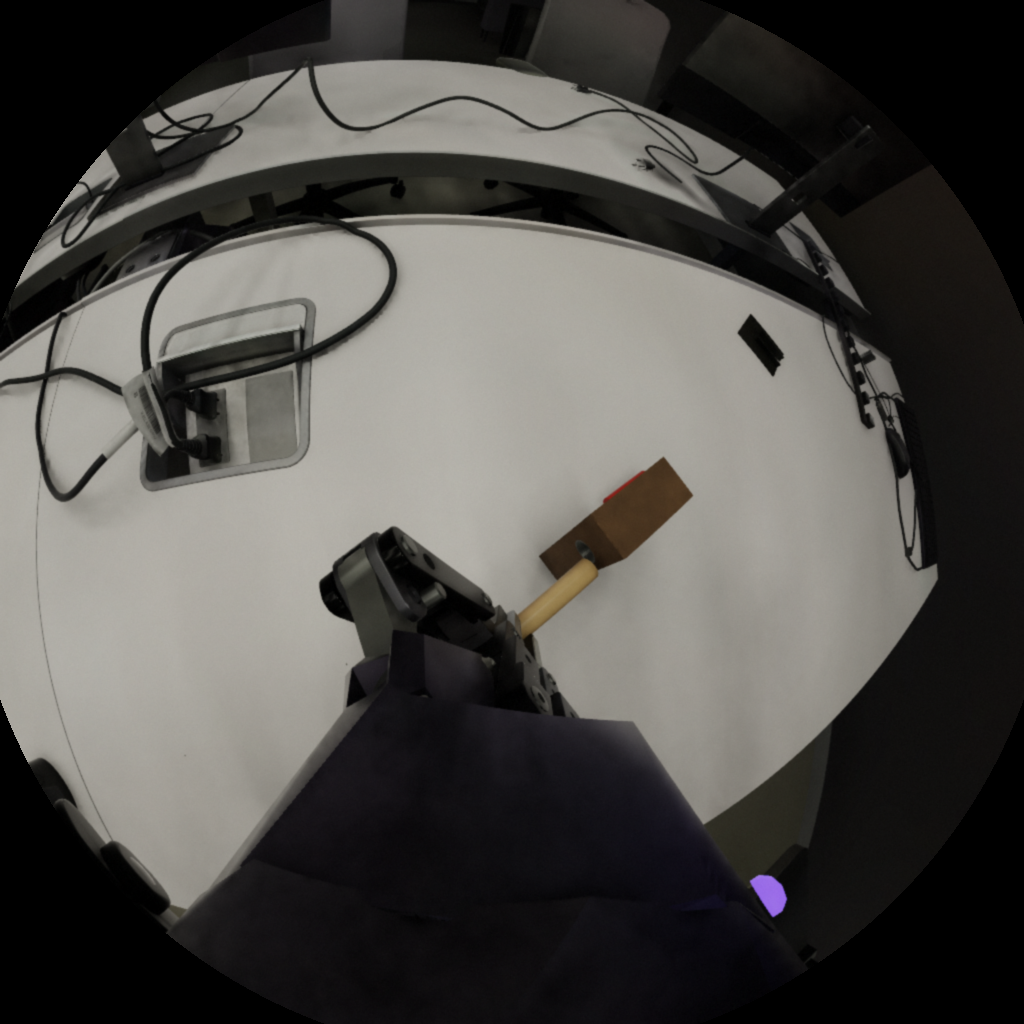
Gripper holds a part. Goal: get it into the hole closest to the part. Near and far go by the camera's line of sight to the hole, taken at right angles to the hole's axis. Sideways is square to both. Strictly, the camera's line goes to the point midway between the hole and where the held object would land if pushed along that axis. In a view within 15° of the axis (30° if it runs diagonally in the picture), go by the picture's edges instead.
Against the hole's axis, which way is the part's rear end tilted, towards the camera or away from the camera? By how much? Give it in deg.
towards, 7°
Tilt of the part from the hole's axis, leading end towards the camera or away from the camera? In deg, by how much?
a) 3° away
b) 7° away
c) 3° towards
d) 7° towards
b
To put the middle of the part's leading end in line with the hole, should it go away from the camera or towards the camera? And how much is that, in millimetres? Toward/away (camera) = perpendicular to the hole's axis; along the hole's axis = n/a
away, 1 mm
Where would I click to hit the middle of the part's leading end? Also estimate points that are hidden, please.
(589, 568)
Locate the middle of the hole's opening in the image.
(585, 551)
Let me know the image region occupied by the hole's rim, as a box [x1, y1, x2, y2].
[576, 541, 593, 561]
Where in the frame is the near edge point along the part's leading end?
(594, 564)
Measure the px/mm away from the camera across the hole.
0.7
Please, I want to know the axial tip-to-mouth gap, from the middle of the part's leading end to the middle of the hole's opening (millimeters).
5 mm
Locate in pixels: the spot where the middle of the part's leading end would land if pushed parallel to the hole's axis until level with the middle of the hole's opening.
(595, 563)
